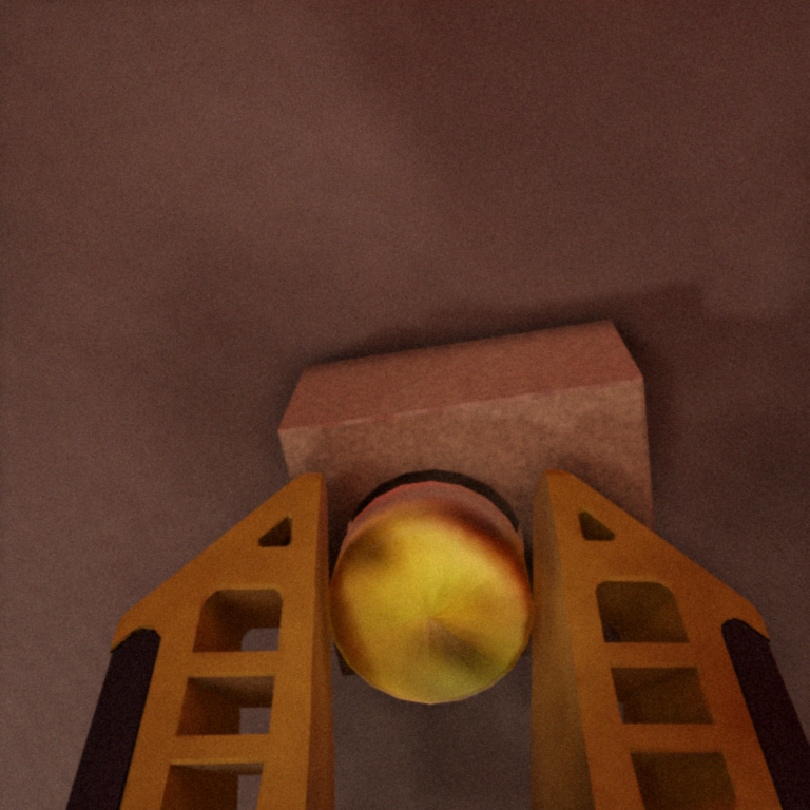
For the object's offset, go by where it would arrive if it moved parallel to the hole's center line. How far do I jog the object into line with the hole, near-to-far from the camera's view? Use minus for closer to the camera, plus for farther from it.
+2.7 mm
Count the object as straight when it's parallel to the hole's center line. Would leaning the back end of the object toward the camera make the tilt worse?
Yes
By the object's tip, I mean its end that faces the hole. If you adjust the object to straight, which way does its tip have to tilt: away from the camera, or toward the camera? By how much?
Toward the camera, 10 degrees
